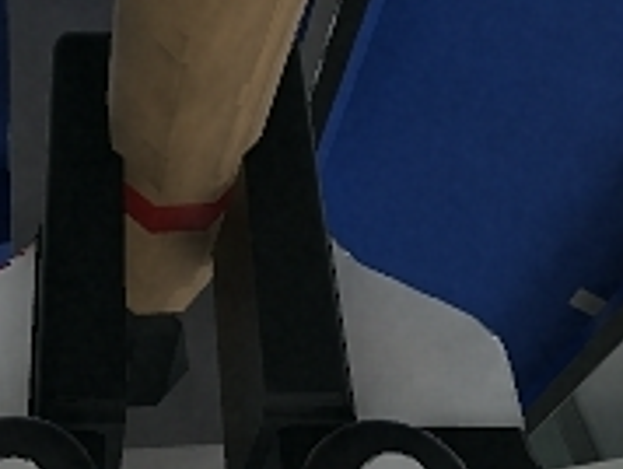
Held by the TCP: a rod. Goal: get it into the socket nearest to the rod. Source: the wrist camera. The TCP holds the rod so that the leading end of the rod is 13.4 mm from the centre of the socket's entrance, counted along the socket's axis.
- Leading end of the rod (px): (153, 262)
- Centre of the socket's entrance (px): (124, 348)
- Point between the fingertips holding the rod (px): (166, 97)
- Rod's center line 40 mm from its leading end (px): (191, 74)
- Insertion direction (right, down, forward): [-0.07, 0.59, 0.81]
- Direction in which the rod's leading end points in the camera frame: [-0.04, 0.46, 0.89]
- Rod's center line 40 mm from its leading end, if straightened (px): (201, 10)
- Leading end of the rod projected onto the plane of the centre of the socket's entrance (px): (143, 318)

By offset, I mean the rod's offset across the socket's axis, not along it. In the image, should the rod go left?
Yes

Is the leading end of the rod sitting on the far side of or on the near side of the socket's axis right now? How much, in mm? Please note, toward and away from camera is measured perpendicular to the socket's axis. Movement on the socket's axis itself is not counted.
Far side, 4 mm

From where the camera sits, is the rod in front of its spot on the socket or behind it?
behind

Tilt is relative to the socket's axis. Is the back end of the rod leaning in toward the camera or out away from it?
toward
